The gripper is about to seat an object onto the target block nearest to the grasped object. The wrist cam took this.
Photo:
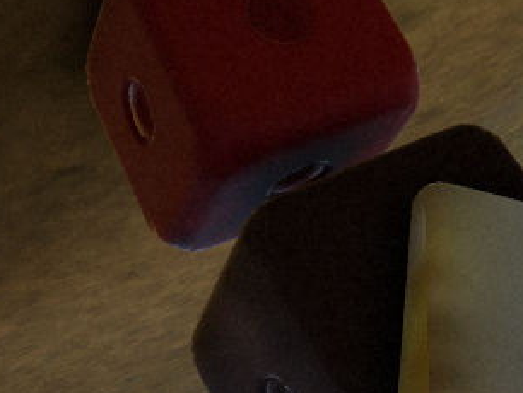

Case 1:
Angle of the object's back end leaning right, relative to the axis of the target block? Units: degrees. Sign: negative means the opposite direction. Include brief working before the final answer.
Leading end at (327, 226)
10 mm back along its center line: (370, 293)
If it were straight, that would be at (364, 298)
The difference has a component of 7.4 px right
At about 8.3 px/mm, that's 7.4 / 8.3 = 0.9 mm
Its back end leans asin(0.9 / 10) = 5° that way, so its leading end points left
=> 5
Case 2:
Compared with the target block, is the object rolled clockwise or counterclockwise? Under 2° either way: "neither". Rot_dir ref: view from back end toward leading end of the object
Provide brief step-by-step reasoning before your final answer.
Across its leading end, its midline runs from (208, 278) to (431, 180)
Matched to the target block, that would run from (207, 280) to (433, 179)
So it's rolled about 1° clockwise
=> neither
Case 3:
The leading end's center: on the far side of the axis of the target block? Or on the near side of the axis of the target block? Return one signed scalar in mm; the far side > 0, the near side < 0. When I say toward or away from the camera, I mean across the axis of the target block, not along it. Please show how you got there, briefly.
Leading end at (327, 226), target block at (299, 181)
Gap along the axis ≈ 9.2 mm
Pushed straight on, it lands at (295, 164)
Its miss has a component of 17.3 px to the near side
Scale that way ≈ 2.32 px/mm
Offset = 17.3 / 2.32 = 7.5 mm
=> -7.5
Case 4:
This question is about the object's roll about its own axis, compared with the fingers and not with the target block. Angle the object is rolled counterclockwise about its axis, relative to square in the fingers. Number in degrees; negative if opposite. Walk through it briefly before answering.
Across its leading end, its midline runs from (208, 278) to (431, 180)
Square in the fingers, that would run from (208, 277) to (431, 181)
So it's rolled about 1° counterclockwise
=> 1
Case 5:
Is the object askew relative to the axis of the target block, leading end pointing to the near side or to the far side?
far side
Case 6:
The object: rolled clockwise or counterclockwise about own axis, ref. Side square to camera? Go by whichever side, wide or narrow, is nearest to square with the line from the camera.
clockwise
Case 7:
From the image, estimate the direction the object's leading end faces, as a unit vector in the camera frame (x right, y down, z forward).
[-0.53, -0.73, 0.43]
